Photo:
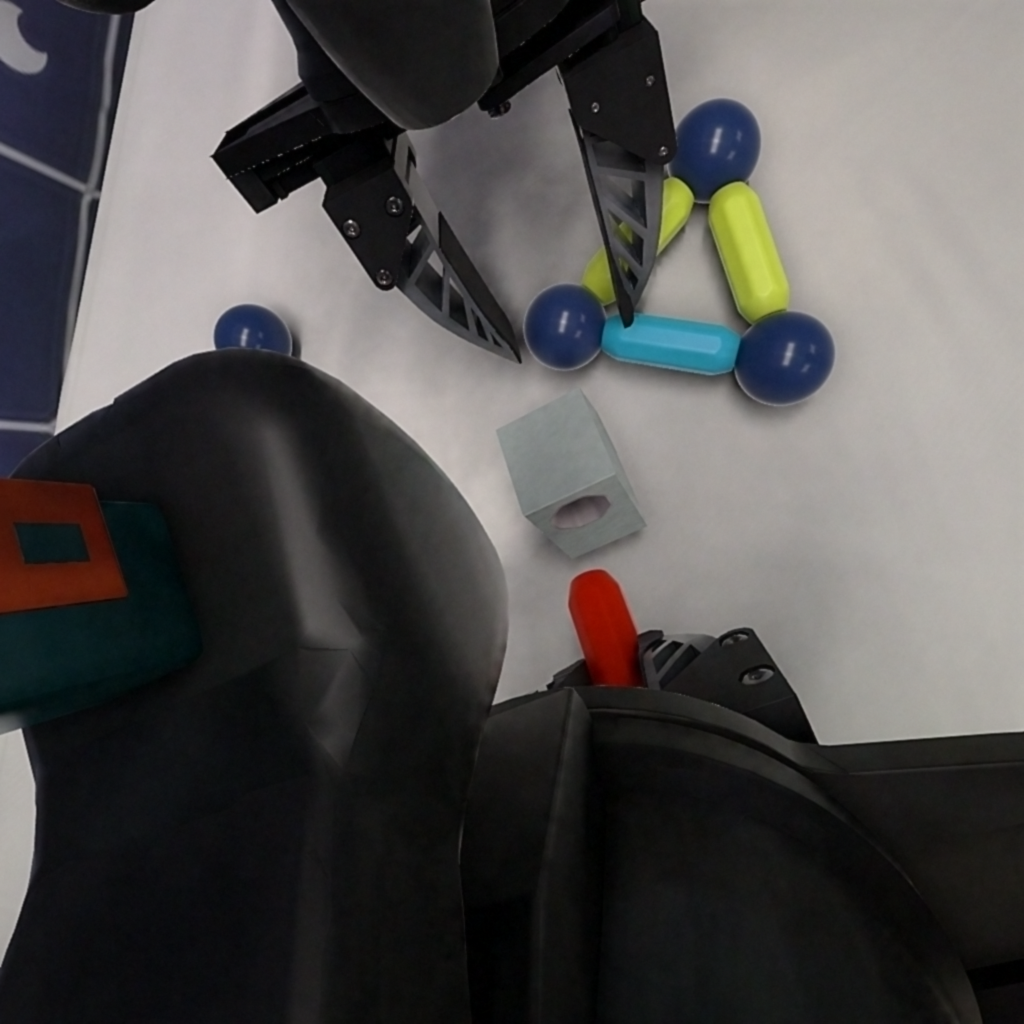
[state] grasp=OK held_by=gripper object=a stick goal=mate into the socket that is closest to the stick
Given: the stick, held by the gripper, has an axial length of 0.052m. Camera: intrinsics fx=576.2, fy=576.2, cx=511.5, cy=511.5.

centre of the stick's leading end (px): (588, 578)
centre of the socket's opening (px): (581, 512)
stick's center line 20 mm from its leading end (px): (608, 633)
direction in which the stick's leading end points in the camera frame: [-0.24, -0.83, 0.51]
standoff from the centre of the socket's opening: 23 mm
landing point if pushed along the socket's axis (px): (567, 519)
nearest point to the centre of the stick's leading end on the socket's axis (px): (603, 571)
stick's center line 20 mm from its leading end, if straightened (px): (608, 634)
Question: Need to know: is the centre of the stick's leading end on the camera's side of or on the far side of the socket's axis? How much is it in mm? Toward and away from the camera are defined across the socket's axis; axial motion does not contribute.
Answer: far side, 1 mm
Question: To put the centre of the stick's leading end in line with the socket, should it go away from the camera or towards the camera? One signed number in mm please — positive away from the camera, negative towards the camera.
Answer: -1
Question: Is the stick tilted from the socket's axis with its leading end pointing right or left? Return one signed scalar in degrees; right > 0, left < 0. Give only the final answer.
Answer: 0
